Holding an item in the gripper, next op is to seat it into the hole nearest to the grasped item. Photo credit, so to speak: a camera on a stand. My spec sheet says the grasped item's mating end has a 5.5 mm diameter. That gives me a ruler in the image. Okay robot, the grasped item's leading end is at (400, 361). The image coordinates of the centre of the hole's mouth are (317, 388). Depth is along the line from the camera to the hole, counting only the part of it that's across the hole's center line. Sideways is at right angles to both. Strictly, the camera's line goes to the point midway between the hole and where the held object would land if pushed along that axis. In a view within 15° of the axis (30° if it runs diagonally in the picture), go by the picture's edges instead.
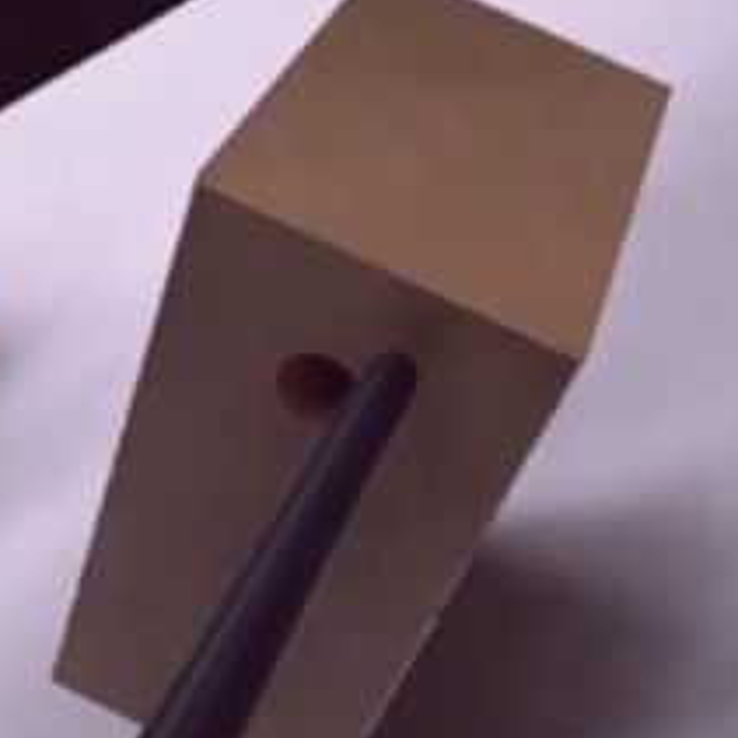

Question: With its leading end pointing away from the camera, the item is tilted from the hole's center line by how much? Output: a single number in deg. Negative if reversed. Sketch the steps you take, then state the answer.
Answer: If it were straight, the item would be seen about 39° from end-on
It's seen about 43° from end-on
Its tail end leans 43 - 39 = 4° away from the camera, so its leading end points towards the camera
Answer: -4
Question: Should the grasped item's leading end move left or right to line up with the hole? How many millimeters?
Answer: left, 4.9 mm
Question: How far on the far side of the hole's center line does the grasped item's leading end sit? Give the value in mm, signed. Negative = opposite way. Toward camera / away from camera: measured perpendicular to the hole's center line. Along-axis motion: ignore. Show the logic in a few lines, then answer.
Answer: Leading end at (400, 361), hole at (317, 388)
Gap along the axis ≈ 0.8 mm
Pushed straight in, it lands at (402, 356)
Its miss has a component of 68.5 px towards the camera
Scale that way ≈ 9.46 px/mm
Offset = 68.5 / 9.46 = 7.2 mm
Answer: -7.2
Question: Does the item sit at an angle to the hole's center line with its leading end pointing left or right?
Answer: right
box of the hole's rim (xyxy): [276, 352, 359, 423]
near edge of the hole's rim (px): (332, 358)
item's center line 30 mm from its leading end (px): (245, 642)
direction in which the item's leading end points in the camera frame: [0.38, -0.61, 0.70]
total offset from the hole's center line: 8.7 mm
